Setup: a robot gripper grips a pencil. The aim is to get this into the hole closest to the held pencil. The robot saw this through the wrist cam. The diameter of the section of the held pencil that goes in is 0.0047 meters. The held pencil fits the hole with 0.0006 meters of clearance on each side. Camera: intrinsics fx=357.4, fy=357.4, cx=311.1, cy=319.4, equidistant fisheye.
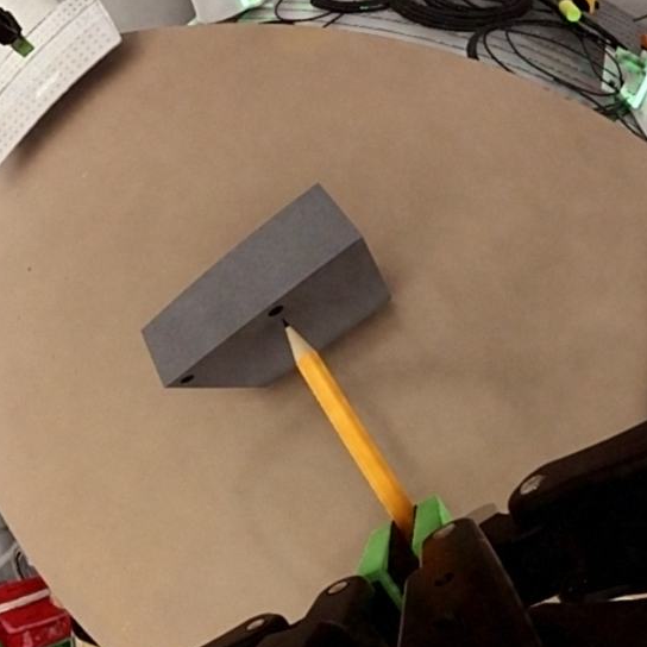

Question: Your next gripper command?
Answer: Move the pencil 0.5 mm left and 3.4 mm towards the camera. Then push it straight in.

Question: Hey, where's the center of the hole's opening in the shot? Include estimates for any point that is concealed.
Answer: [276, 310]

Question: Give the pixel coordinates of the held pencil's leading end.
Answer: [282, 318]

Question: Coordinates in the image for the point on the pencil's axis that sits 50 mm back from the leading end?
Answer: [362, 449]

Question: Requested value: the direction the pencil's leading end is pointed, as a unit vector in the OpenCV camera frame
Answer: [-0.51, -0.80, 0.32]

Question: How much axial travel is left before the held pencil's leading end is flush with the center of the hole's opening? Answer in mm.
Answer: 1.9 mm

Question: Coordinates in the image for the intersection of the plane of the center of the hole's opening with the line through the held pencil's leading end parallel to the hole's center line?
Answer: [279, 313]
